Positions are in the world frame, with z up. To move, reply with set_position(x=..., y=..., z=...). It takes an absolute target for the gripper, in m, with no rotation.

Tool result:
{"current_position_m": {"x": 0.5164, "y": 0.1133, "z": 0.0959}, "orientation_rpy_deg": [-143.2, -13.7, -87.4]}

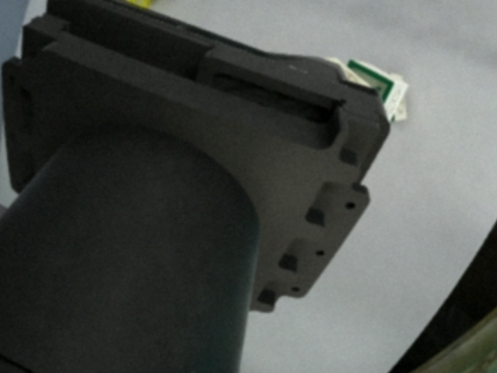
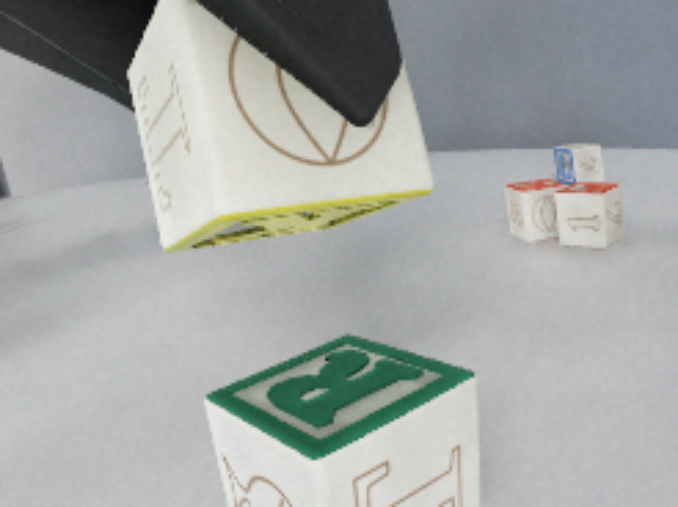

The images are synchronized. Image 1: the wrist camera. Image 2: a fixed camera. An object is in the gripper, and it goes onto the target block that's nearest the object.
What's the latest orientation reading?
[-143.2, -13.7, -87.4]

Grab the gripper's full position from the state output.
{"x": 0.5164, "y": 0.1133, "z": 0.0959}
